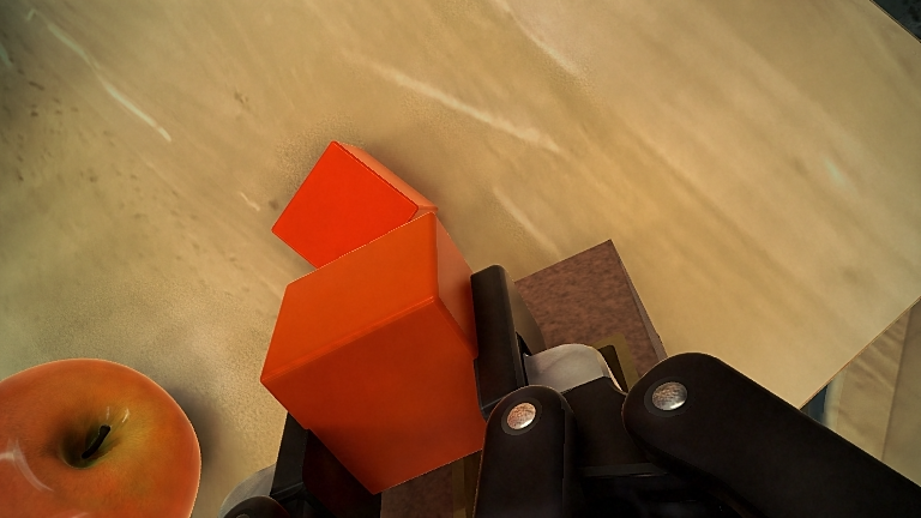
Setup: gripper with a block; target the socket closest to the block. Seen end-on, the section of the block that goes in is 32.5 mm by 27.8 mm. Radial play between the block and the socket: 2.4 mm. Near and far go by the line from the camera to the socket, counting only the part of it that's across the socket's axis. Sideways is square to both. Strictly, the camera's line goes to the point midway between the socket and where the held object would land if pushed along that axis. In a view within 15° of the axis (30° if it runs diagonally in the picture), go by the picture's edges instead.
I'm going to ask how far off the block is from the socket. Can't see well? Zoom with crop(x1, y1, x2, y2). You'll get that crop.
crop(160, 28, 650, 518)
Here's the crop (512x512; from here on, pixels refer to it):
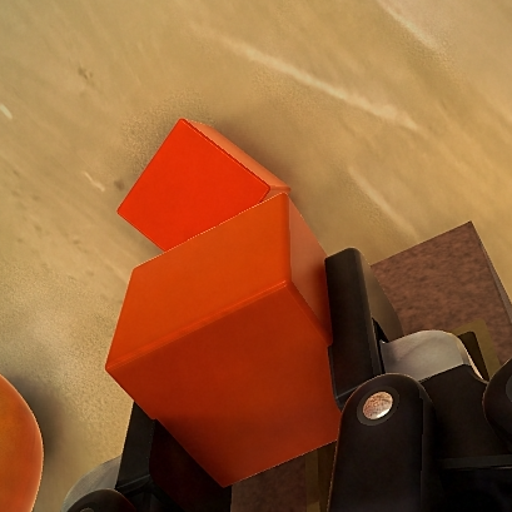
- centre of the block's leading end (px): (298, 400)
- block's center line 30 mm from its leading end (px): (208, 284)
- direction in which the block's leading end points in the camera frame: [0.48, 0.74, 0.48]
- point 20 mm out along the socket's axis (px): (356, 351)
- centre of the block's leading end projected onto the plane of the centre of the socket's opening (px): (342, 458)
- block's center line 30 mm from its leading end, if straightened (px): (210, 284)

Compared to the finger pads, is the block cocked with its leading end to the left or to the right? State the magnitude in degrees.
right, 1 degree

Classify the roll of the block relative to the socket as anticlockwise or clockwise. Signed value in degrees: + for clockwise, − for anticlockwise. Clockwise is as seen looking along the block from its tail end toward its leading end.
-1

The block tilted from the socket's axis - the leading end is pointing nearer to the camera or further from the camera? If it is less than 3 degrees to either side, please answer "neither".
neither

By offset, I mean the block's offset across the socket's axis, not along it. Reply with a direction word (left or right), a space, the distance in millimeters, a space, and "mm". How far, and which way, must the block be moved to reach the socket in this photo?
right 13.9 mm

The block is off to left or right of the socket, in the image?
Left
